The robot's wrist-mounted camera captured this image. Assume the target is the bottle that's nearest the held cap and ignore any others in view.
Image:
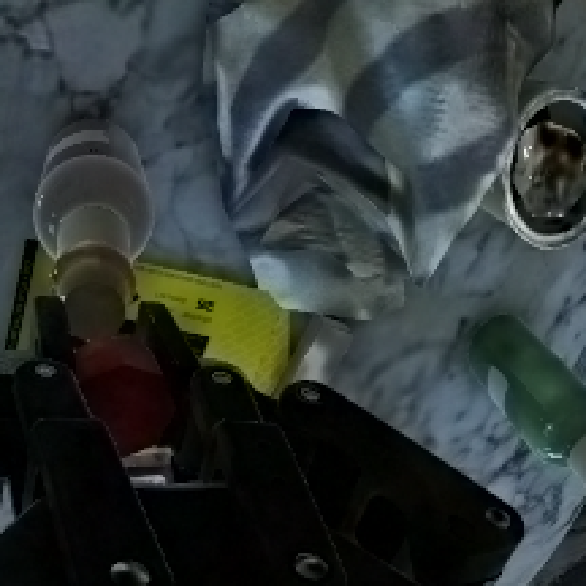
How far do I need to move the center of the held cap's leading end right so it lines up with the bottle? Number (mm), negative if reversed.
-4.4

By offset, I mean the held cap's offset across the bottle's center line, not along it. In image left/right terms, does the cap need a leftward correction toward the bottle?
Yes

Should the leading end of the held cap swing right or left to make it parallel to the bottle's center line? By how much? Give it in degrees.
Right, 9°
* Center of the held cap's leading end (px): (110, 381)
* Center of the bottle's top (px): (92, 312)
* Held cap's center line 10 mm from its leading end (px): (118, 403)
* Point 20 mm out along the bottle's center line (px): (92, 348)
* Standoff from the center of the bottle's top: 33.5 mm
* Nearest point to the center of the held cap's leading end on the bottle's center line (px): (91, 378)
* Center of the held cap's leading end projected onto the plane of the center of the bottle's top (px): (108, 315)
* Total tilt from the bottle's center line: 10°
